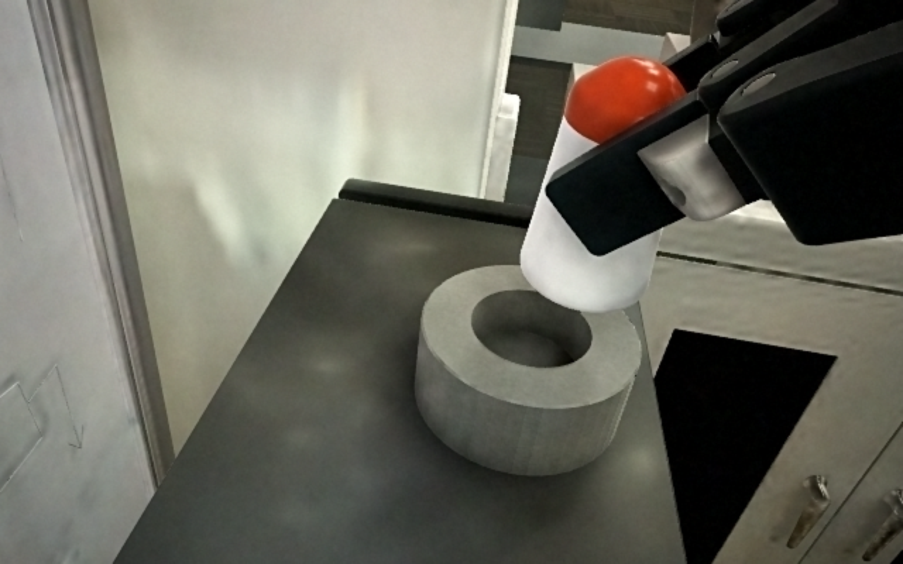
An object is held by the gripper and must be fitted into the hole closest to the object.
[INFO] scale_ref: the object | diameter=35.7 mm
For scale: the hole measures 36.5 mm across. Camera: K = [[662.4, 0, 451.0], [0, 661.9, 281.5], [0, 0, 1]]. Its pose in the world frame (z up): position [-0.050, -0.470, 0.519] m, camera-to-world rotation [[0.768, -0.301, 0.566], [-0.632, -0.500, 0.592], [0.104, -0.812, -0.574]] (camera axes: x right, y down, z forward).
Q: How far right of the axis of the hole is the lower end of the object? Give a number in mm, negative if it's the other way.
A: 10.5
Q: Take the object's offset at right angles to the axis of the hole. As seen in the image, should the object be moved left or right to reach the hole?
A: Left
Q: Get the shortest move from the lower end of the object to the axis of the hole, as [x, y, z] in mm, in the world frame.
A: [-6.8, 8.1, 0.0]
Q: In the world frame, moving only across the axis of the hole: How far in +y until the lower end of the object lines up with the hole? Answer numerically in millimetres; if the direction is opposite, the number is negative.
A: 8.1
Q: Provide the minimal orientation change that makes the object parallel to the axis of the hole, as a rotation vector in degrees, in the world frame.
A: [-4, 4, 0]
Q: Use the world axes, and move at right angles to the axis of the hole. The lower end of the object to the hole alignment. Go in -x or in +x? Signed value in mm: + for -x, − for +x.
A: 6.8
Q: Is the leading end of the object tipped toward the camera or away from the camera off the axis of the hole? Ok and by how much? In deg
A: 5.2° away
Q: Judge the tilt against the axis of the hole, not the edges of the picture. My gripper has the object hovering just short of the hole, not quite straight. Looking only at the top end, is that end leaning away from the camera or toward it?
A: Toward the camera.
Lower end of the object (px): (582, 272)
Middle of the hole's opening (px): (531, 325)
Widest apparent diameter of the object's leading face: 129 px
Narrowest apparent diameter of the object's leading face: 77 px
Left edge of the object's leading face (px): (520, 256)
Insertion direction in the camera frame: [-0.10, 0.81, 0.57]
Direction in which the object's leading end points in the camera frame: [-0.09, 0.76, 0.65]
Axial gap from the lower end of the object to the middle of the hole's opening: 22.0 mm
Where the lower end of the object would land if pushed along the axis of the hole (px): (566, 332)
